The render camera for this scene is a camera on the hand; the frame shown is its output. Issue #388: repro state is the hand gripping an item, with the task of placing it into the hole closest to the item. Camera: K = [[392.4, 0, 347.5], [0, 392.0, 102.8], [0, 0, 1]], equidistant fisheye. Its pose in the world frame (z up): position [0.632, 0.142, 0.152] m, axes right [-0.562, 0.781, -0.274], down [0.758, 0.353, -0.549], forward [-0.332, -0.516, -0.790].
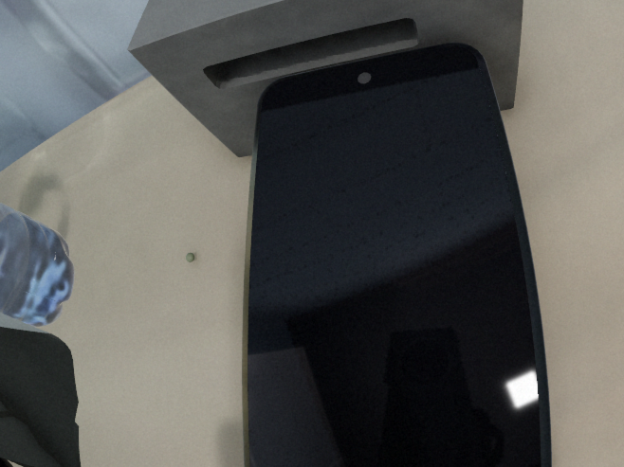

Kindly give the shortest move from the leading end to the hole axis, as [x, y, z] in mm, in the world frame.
[12.1, -15.6, 8.3]
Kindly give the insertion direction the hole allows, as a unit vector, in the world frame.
[-0.79, -0.61, 0.00]
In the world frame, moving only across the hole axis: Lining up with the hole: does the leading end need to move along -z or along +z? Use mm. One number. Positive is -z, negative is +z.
-8
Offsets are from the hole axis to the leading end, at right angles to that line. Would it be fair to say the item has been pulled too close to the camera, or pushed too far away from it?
pushed
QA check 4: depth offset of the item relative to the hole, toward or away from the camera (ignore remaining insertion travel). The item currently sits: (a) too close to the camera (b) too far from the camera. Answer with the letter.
b
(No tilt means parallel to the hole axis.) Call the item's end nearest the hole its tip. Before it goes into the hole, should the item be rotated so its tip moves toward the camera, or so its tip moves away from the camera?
It should be rotated so its tip moves away from the camera.
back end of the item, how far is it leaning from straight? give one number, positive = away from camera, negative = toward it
+2°
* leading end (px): (367, 68)
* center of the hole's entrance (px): (305, 56)
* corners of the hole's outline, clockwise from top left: (199, 68), (414, 15), (420, 45), (219, 90)
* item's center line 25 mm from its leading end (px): (372, 132)
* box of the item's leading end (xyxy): [269, 37, 466, 96]
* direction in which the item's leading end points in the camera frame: [-0.03, -0.83, 0.55]
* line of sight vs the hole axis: 48°
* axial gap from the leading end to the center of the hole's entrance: 4 mm
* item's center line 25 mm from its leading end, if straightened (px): (372, 131)
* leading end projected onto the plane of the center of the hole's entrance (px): (366, 59)
